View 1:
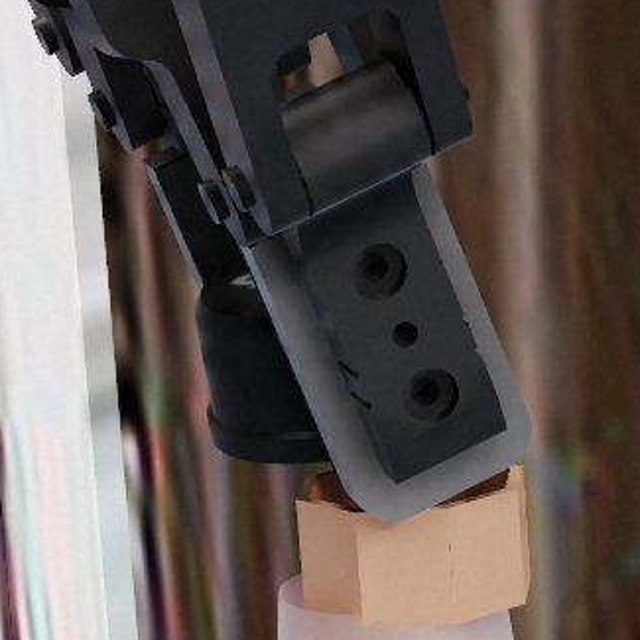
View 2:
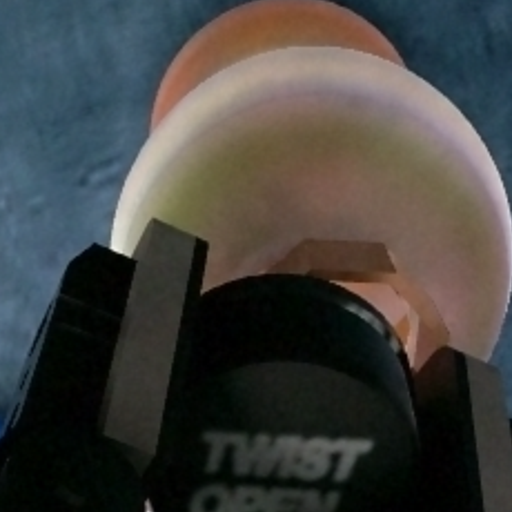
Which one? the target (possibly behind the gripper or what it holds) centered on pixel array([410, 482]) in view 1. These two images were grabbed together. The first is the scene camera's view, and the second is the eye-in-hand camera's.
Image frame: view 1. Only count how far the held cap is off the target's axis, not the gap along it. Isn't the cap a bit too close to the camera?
No
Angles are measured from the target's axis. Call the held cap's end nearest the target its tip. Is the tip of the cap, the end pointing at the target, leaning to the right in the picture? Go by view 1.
Yes
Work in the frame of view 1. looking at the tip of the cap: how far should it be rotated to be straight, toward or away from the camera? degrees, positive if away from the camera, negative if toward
-6°
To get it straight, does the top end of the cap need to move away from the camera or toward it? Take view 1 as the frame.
Away
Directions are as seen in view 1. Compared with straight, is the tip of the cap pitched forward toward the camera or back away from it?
The tip is pitched back away from the camera.
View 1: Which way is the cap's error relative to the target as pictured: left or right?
Left
